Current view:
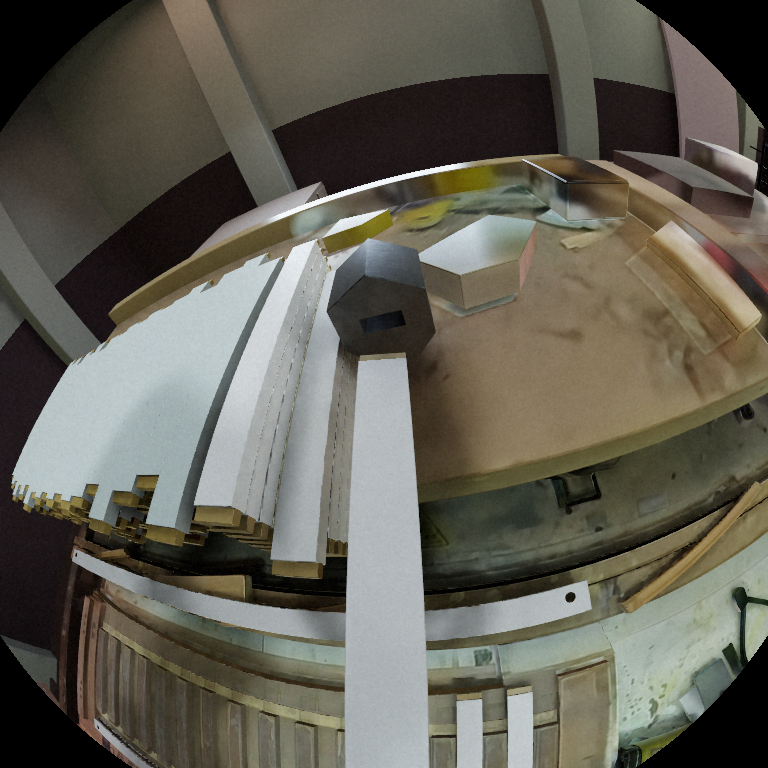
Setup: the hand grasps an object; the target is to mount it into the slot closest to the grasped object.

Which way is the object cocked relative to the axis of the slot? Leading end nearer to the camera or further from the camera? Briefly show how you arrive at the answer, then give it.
Leading end at [382, 357]
50 mm back along its center line: [383, 442]
If it were straight, that would be at [383, 446]
The difference has a component of 3.8 px nearer to the camera
At about 1.26 px/mm, that's 3.8 / 1.26 = 3.0 mm
Its tail end leans asin(3.0 / 50) = 3° that way, so its leading end points further from the camera
Answer: further
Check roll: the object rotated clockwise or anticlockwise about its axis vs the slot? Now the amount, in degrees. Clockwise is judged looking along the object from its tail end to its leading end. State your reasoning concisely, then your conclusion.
Across its leading end, its midline runs from [360, 358] to [405, 355]
Matched to the slot, that would run from [361, 362] to [405, 352]
So it's rolled about 11° clockwise
Answer: clockwise, 11 deg
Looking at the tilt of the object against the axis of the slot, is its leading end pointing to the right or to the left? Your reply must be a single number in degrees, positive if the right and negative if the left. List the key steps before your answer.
Leading end at [382, 357]
50 mm back along its center line: [383, 442]
If it were straight, that would be at [383, 446]
The difference has a component of 0.6 px to the right
At about 2.56 px/mm, that's 0.6 / 2.56 = 0.2 mm
Its tail end leans asin(0.2 / 50) = 0° that way
Answer: 0
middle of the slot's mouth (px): [382, 322]
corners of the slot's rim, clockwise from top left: [358, 319], [401, 309], [406, 324], [365, 334]
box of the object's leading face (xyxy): [359, 351, 405, 362]
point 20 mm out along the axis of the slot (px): [382, 346]
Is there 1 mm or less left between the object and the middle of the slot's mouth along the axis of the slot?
no
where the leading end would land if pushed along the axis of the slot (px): [382, 322]
